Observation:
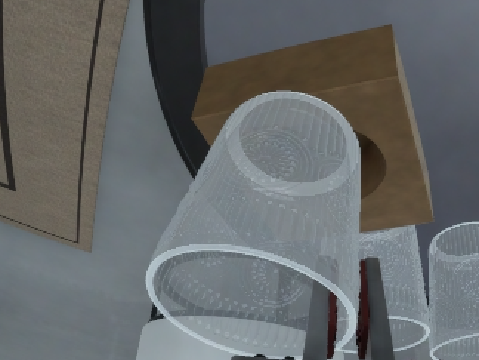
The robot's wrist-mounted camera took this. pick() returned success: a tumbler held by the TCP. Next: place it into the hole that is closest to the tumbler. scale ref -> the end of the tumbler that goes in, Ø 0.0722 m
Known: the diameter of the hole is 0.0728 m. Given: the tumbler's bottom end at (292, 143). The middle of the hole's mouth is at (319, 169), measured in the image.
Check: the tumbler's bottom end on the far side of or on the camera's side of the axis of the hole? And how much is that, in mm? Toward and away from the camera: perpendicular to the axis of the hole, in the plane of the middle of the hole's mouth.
25.9 mm to the camera's side

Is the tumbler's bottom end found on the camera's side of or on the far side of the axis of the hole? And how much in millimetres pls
25.9 mm to the camera's side
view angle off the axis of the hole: 52°
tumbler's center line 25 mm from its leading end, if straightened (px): (288, 184)
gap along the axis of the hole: 5.0 mm

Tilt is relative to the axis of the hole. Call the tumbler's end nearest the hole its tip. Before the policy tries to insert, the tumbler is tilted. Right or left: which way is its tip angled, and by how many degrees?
Right, 6 degrees

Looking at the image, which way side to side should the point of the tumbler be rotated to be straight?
Left
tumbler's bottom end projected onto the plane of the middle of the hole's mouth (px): (293, 135)
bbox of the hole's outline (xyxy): [252, 124, 386, 206]

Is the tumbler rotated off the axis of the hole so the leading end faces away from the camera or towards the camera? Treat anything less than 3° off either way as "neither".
away

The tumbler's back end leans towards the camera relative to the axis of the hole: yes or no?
yes
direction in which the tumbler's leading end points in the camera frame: [0.13, -0.62, 0.78]
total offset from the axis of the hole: 29.8 mm
